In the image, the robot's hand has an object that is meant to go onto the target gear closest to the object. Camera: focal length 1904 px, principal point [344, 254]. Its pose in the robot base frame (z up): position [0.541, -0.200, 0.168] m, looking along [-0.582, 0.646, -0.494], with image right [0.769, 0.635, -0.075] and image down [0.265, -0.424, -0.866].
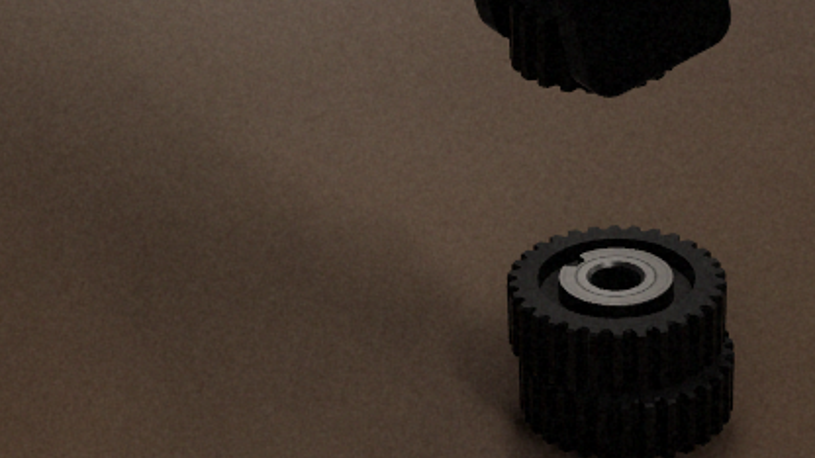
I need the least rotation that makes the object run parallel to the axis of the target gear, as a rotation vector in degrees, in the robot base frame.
[0, 0, 0]

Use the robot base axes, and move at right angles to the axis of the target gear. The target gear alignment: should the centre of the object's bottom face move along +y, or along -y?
+y

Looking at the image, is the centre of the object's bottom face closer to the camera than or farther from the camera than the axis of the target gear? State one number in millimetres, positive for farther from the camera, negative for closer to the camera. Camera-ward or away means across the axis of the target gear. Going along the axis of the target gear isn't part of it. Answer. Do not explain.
-10.7

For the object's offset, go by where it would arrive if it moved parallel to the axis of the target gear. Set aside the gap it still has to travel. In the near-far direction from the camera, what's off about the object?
It's too near the camera.

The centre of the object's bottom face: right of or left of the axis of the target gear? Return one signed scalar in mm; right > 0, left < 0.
-2.8

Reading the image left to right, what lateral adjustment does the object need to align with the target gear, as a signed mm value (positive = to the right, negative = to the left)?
+2.8 mm

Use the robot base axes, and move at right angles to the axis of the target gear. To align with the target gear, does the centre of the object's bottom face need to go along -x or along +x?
-x

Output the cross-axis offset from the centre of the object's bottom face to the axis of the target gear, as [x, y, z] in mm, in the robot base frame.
[-3.5, 10.5, 0.0]

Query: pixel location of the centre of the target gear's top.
[615, 276]

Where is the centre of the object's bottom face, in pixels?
[593, 58]

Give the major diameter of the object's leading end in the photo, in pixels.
167 px

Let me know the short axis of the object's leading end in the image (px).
68 px

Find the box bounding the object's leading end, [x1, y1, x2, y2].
[510, 26, 677, 94]

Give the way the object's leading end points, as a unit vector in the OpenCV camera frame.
[0.07, 0.87, 0.50]

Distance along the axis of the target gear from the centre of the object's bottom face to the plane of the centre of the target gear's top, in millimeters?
40.3 mm

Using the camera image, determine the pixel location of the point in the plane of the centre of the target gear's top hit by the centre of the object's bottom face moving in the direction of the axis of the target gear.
[596, 313]
